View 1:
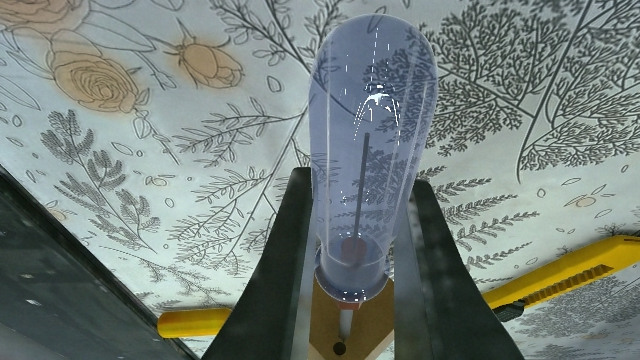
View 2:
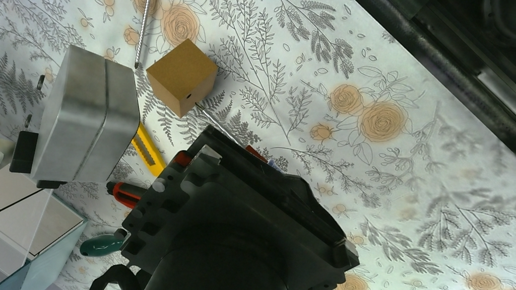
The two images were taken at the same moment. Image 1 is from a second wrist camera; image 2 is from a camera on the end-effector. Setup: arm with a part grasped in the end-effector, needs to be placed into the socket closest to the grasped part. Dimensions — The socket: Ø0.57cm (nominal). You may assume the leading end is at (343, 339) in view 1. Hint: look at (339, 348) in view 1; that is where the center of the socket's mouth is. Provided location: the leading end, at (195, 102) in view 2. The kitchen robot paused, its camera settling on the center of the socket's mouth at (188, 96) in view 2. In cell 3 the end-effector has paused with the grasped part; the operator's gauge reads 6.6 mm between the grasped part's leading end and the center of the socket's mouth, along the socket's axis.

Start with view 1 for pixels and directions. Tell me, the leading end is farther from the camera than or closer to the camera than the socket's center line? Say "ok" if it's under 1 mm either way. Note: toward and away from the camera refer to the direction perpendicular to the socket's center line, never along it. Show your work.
View 1: leading end at (343, 339), socket at (339, 348)
View 2: leading end at (195, 102), socket at (188, 96)
Let g be the gap along the axis, d the offset away from view 1's camera, and s the offset to the right in view 1
s ≈ 1.0 mm
In view 1 it looks 3.9 mm out along the axis: 0.26 g + 0.97 d - 0.01 s = 3.9
In view 2 it looks 7.1 mm out along the axis: 0.97 g + 0.24 d + 0.08 s = 7.1
Solving: g = 6.7 mm, d = 2.2 mm
Answer: farther
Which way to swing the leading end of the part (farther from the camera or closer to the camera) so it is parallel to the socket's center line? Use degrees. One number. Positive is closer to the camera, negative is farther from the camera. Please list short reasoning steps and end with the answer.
Leading end at (343, 339)
50 mm back along its center line: (347, 302)
If it were straight, that would be at (350, 297)
The difference has a component of 5.1 px closer to the camera
At about 2.84 px/mm, that's 5.1 / 2.84 = 1.8 mm
Its back end leans asin(1.8 / 50) = 2° that way, so its leading end points farther from the camera
Answer: 2
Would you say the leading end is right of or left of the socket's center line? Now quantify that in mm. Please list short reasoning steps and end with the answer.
Leading end at (343, 339), socket at (339, 348)
Gap along the axis ≈ 6.6 mm
Pushed straight in, it lands at (342, 343)
Its miss has a component of 2.3 px right
Scale that way ≈ 2.3 px/mm
Offset = 2.3 / 2.3 = 1.0 mm
Answer: right, 1.0 mm
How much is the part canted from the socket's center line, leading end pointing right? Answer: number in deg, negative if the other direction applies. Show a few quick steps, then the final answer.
Leading end at (343, 339)
50 mm back along its center line: (347, 302)
If it were straight, that would be at (350, 297)
The difference has a component of 1.9 px left
At about 2.97 px/mm, that's 1.9 / 2.97 = 0.6 mm
Its back end leans asin(0.6 / 50) = 1° that way, so its leading end points right
Answer: 1
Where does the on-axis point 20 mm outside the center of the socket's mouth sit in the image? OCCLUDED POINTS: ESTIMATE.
(341, 335)
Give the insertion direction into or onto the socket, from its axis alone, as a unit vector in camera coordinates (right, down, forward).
[-0.01, 0.56, 0.83]
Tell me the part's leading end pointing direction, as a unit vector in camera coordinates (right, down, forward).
[0.01, 0.54, 0.84]
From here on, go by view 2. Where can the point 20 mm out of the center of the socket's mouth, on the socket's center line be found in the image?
(206, 112)
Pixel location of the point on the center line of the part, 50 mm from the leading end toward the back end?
(238, 142)
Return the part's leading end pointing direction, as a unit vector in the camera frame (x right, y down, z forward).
[-0.73, -0.68, -0.06]
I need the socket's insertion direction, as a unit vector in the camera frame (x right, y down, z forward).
[-0.72, -0.68, -0.10]
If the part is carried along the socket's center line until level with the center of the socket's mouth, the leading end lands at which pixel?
(189, 97)
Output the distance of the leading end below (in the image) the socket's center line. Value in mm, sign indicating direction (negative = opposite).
0.2
